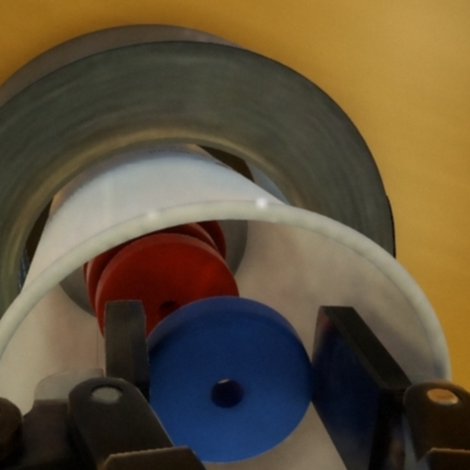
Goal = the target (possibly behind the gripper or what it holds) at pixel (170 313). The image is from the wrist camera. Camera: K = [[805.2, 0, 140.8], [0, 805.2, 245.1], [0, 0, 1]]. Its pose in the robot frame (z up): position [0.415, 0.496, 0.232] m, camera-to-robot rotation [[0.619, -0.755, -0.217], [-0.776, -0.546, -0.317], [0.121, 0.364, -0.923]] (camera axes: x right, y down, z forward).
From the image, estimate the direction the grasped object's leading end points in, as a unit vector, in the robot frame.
[0.07, -0.04, -1.00]
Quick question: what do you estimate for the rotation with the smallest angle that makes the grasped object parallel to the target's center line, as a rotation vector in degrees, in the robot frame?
[2, 4, 0]
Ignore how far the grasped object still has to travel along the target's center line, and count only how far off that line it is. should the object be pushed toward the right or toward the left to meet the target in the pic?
toward the left
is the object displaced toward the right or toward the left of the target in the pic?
toward the right
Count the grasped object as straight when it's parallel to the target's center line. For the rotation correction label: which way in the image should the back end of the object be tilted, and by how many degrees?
Right, 4°
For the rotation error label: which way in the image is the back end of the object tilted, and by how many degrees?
Left, 4°
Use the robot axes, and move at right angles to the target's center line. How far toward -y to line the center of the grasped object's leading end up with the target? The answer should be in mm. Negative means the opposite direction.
-4
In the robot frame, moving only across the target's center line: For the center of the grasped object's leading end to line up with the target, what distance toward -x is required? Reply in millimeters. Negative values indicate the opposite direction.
5
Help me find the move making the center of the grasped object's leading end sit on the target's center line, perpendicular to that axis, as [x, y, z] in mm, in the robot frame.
[-5.0, 3.8, 0.0]
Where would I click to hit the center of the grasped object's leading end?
(220, 368)
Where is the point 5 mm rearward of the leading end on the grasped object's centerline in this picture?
(223, 381)
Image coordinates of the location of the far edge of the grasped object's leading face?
(244, 433)
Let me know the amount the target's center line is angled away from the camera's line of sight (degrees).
28
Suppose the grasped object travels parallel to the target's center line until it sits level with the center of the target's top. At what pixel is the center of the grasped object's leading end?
(194, 306)
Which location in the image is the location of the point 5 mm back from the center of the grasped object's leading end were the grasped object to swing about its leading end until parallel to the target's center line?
(225, 380)
